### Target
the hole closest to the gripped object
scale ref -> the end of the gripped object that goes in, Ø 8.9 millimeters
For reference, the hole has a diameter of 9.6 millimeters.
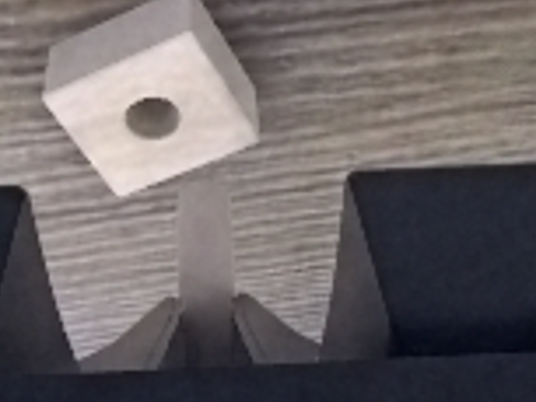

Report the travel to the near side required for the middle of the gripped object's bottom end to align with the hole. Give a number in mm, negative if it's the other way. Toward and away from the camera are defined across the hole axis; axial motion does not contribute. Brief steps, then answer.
Leading end at (203, 195), hole at (153, 119)
Gap along the axis ≈ 16.4 mm
Pushed straight in, it lands at (200, 128)
Its miss has a component of 9.9 px to the far side
Scale that way ≈ 4.2 px/mm
Offset = 9.9 / 4.2 = 2.4 mm
Final answer: 2.4
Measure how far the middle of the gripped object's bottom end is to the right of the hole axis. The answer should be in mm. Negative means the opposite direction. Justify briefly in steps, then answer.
Leading end at (203, 195), hole at (153, 119)
Gap along the axis ≈ 16.4 mm
Pushed straight in, it lands at (200, 128)
Its miss has a component of 46.9 px right
Scale that way ≈ 5.53 px/mm
Offset = 46.9 / 5.53 = 8.5 mm
Final answer: 8.5
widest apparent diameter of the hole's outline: 54 px
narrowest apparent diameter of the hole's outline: 41 px
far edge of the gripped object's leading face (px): (203, 214)
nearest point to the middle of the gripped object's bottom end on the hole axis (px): (152, 186)
